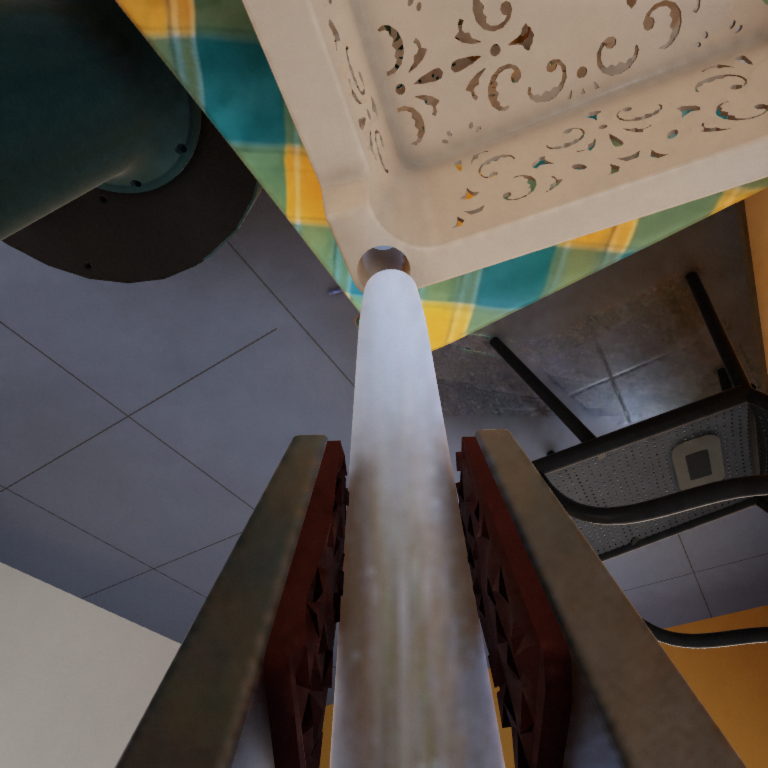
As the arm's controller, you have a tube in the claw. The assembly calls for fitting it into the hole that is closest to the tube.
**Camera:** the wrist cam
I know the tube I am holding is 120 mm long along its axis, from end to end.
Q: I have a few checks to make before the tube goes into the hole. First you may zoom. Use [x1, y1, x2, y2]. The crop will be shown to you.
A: [260, 200, 500, 440]
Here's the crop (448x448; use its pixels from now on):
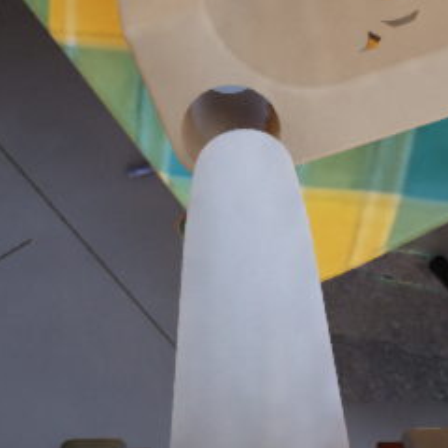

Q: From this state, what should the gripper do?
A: Shift the tube 1.9 mm left. Then guide it straight in.

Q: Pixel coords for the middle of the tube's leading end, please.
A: x=244, y=174

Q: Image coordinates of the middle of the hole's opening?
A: x=230, y=132

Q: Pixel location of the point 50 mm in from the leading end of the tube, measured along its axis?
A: x=255, y=393

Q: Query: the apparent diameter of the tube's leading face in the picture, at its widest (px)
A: 101 px

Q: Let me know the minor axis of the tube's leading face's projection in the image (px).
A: 91 px

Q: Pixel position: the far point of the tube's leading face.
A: x=244, y=219

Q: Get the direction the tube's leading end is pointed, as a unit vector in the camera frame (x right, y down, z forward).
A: [-0.01, -0.61, 0.79]

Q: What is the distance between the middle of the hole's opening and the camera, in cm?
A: 14.7 cm

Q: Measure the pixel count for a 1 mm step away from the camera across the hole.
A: 5.7

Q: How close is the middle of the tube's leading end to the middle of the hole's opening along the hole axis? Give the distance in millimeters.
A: 14.6 mm

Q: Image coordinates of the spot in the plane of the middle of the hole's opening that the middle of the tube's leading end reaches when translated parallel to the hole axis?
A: x=242, y=131

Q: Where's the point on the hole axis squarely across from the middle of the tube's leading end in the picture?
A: x=231, y=176
